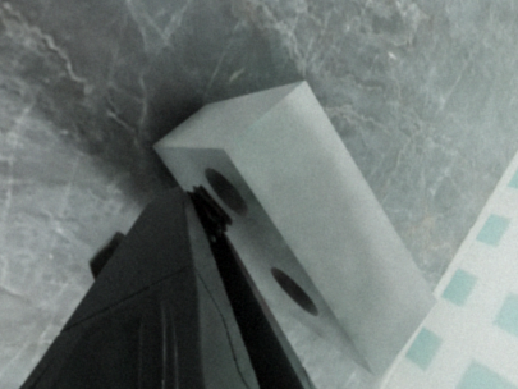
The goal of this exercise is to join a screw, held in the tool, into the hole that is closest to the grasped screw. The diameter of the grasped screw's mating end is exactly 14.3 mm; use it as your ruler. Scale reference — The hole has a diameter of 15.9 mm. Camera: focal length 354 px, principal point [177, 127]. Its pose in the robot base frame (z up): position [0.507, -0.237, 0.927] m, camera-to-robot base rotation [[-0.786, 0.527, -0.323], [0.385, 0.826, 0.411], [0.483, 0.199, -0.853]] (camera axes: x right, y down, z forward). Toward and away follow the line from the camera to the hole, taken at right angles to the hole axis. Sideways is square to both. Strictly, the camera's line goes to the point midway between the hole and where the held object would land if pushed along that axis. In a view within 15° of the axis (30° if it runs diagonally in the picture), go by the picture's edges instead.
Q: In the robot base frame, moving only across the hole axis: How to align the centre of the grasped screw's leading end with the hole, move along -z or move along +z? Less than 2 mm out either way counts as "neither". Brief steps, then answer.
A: Move down in the image ≈ -0.4 mm, along [-0.05, 0.76, 0.65]
Move farther from the camera ≈ -2.3 mm, along [-0.04, 0.65, -0.76]
z: -0.4 × 0.65 + -2.3 × -0.76 = 1.5 mm
=> neither
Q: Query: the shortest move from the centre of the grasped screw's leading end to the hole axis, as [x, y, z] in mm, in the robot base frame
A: [0.1, -1.8, 1.4]
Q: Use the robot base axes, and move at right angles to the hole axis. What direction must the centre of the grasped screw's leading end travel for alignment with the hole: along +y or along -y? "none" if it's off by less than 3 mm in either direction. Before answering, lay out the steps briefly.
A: Move down in the image ≈ -0.4 mm, along [-0.05, 0.76, 0.65]
Move farther from the camera ≈ -2.3 mm, along [-0.04, 0.65, -0.76]
y: -0.4 × 0.76 + -2.3 × 0.65 = -1.8 mm
=> none
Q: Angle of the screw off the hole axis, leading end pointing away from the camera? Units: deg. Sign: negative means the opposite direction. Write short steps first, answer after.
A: If it were straight, the screw would be seen about 76° from end-on
It's seen about 91° from end-on
Its back end leans 91 - 76 = 15° farther from the camera, so its leading end points closer to the camera
=> -15
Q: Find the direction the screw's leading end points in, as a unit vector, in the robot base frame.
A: [-0.95, -0.24, 0.19]
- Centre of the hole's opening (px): [225, 192]
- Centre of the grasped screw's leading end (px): [217, 202]
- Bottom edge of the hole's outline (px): [247, 216]
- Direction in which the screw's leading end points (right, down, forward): [0.75, -0.66, 0.04]
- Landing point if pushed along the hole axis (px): [225, 195]
